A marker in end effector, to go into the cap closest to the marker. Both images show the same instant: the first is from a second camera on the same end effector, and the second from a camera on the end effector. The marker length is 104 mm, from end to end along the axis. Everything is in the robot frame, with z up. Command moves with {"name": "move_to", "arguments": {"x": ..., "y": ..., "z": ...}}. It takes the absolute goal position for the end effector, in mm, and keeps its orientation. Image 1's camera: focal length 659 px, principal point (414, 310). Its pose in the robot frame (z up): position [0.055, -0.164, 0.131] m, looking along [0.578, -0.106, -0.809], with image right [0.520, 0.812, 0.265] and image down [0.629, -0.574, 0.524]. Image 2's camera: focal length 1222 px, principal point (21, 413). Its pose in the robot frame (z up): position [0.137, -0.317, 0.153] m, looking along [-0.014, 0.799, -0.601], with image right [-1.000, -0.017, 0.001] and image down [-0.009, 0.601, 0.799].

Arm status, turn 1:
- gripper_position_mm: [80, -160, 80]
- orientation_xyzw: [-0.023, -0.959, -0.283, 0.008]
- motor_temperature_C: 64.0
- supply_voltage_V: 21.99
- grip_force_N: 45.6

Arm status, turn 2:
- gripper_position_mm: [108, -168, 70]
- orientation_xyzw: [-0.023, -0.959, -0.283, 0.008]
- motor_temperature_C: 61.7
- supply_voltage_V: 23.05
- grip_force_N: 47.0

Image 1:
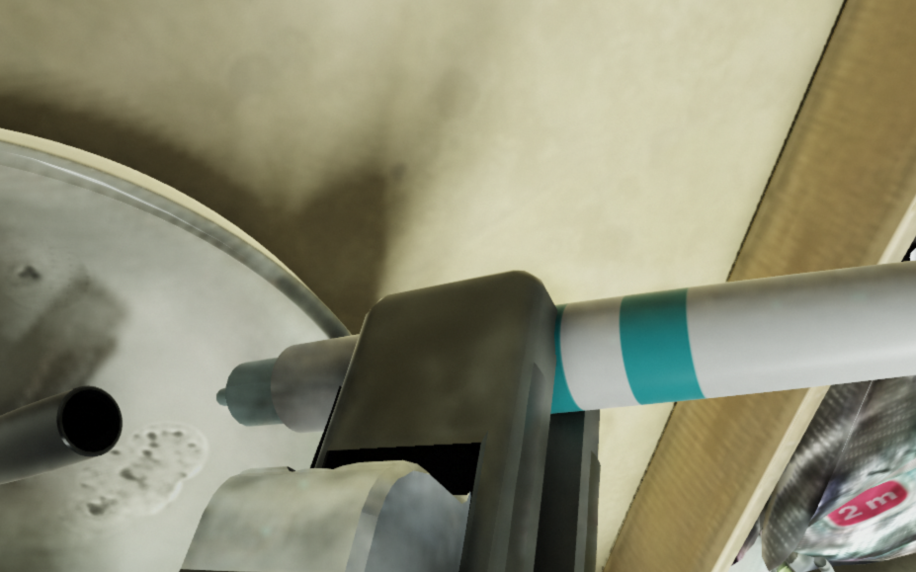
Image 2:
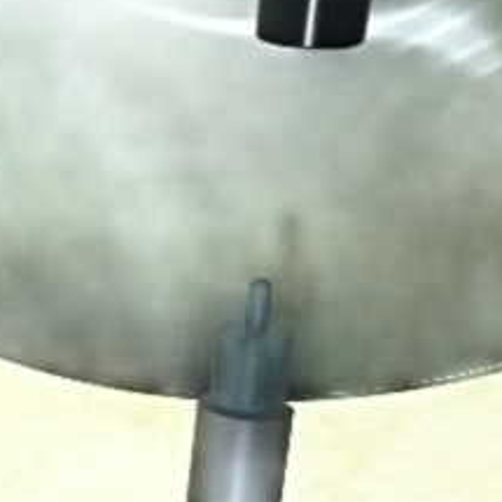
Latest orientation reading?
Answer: [-0.023, -0.959, -0.283, 0.008]
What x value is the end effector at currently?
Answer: 108 mm
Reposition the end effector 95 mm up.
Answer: {"name": "move_to", "arguments": {"x": 108, "y": -168, "z": 165}}
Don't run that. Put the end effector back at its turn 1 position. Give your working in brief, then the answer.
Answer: Now at [108, -168, 70]
Move by [-28, 8, 10]
x: 108 - 28 = 80
y: -168 + 8 = -160
z: 70 + 10 = 80
=> {"name": "move_to", "arguments": {"x": 80, "y": -160, "z": 80}}
